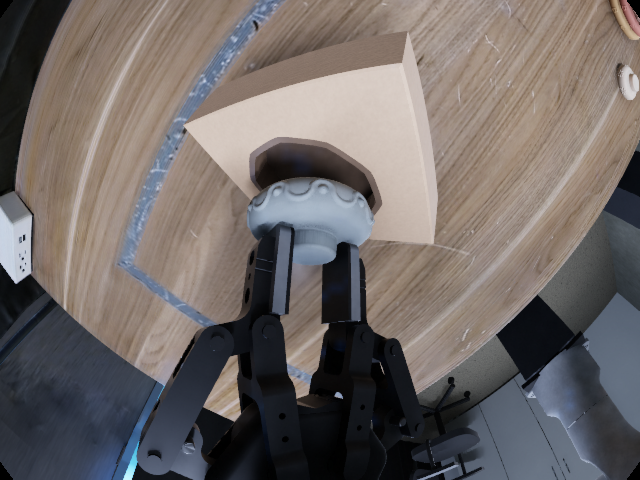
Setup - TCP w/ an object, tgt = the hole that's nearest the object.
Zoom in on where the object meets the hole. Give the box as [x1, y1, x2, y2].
[220, 100, 450, 330]
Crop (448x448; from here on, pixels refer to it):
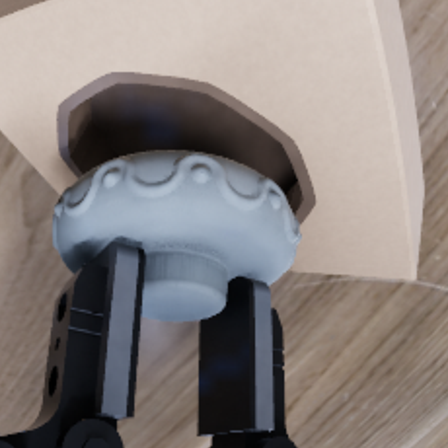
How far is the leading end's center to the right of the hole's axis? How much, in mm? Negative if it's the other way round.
2.9
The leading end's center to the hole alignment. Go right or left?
Left
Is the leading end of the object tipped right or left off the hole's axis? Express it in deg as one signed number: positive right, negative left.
-16
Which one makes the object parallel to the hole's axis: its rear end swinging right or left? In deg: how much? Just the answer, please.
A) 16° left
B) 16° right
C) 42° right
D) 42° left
A
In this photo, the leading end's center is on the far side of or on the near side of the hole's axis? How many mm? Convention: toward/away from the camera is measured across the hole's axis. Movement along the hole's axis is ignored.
Far side, 0.3 mm
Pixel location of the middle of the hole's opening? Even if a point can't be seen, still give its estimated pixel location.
(179, 175)
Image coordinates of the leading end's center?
(176, 210)
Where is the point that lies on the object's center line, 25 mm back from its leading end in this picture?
(172, 301)
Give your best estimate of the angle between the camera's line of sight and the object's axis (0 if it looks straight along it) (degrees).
59°
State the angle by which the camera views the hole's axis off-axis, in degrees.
56°
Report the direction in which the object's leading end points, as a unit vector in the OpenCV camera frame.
[0.02, -0.91, 0.40]
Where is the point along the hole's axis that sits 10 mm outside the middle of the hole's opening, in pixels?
(167, 204)
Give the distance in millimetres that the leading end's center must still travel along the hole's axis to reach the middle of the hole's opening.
10.4 mm
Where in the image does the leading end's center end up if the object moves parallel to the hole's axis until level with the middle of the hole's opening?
(188, 179)
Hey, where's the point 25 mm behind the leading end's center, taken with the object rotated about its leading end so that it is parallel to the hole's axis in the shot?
(144, 295)
